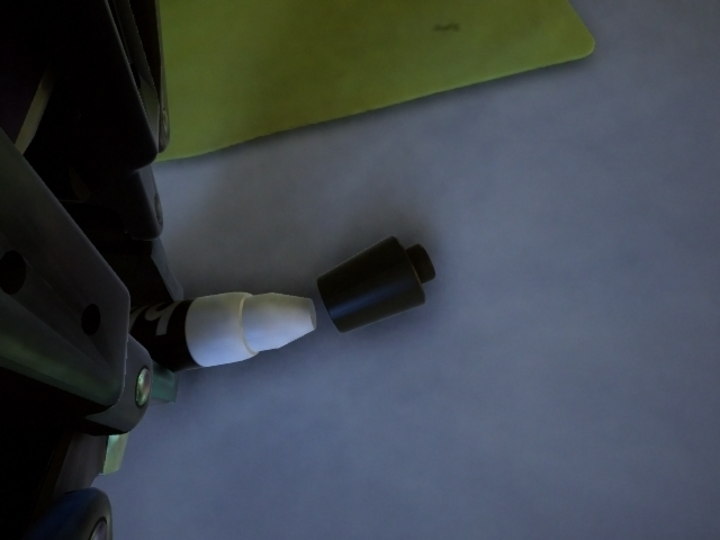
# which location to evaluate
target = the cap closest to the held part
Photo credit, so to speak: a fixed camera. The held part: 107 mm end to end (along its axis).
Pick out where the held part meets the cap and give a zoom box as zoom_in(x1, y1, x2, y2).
zoom_in(130, 190, 430, 490)
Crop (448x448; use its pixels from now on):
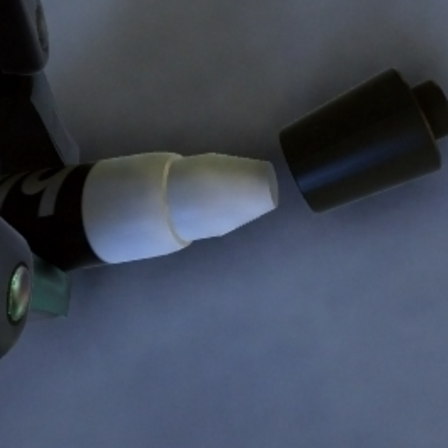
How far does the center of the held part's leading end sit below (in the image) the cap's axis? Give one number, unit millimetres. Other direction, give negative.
0.2
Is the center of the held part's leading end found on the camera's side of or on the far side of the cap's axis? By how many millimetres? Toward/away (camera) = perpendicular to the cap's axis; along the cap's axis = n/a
0.0 mm
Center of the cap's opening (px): (298, 171)
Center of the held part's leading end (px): (273, 184)
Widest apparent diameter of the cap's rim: 84 px
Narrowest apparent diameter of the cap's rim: 12 px
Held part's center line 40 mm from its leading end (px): (48, 220)
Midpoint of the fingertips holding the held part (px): (9, 235)
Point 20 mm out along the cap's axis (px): (194, 219)
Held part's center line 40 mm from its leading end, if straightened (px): (66, 280)
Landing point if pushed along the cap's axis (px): (299, 172)
